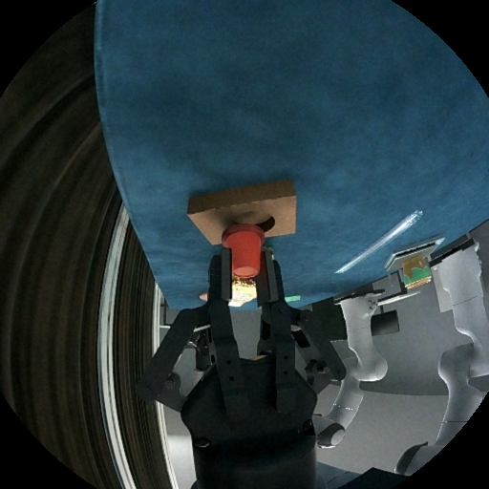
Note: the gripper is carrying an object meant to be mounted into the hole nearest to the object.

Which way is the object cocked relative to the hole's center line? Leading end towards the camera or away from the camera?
Away

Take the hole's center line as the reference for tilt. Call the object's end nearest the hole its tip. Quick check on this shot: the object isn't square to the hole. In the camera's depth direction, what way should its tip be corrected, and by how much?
Toward the camera, 6.0°

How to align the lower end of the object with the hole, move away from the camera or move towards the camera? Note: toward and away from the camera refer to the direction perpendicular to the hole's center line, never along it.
Towards

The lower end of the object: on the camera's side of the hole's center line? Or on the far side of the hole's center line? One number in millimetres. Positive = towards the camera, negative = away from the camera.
-2.7
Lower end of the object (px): (242,236)
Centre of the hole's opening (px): (252,224)
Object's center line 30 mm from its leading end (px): (245,271)
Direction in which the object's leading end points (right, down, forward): [-0.06, -0.85, 0.52]
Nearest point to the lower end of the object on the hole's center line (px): (253,233)
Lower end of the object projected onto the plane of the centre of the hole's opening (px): (242,226)
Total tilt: 6.1°
